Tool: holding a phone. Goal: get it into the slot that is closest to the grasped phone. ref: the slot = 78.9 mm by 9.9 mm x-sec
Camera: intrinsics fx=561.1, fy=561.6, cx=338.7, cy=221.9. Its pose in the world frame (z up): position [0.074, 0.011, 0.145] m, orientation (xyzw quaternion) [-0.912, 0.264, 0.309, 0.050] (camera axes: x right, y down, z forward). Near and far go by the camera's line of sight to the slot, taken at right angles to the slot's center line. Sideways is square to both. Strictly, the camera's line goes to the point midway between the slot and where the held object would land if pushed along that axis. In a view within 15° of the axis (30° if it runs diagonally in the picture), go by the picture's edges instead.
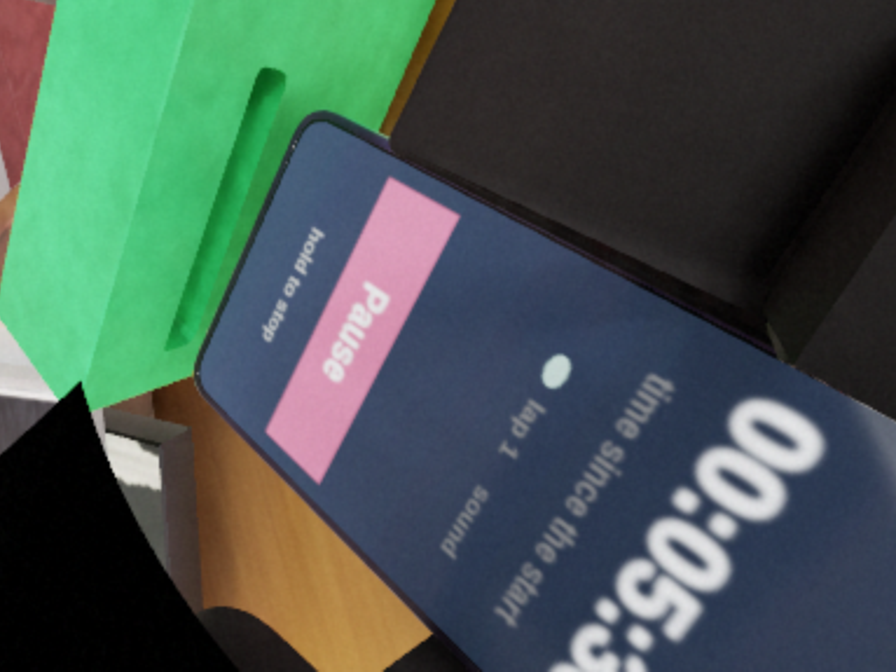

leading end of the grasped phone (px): [251, 248]
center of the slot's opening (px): [222, 222]
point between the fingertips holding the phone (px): [580, 482]
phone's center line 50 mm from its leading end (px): [413, 369]
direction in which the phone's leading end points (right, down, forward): [-0.73, -0.47, 0.50]
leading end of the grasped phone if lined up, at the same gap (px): [242, 239]
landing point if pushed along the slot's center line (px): [231, 231]
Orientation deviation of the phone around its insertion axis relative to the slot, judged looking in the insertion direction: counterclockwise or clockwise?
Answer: clockwise
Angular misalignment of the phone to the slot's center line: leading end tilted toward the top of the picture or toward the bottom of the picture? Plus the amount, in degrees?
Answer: down, 2°
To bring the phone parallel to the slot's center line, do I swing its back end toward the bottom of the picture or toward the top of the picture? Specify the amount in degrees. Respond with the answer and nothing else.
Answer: down, 2°
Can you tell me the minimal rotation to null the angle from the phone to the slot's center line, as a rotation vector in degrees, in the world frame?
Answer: [0, 0, -3]
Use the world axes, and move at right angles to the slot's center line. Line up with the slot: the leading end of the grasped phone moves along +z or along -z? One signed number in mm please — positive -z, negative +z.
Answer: -4.5
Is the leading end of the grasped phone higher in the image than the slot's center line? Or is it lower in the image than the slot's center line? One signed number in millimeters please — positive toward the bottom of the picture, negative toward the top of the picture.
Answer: 0.2
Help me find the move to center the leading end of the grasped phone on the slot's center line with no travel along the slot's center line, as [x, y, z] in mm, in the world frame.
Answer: [2.7, 1.5, 4.5]
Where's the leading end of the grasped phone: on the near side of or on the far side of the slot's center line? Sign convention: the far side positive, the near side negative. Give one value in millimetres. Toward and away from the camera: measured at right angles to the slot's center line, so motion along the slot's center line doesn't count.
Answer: 5.4
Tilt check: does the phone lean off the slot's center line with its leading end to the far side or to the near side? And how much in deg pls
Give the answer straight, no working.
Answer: far side, 1°
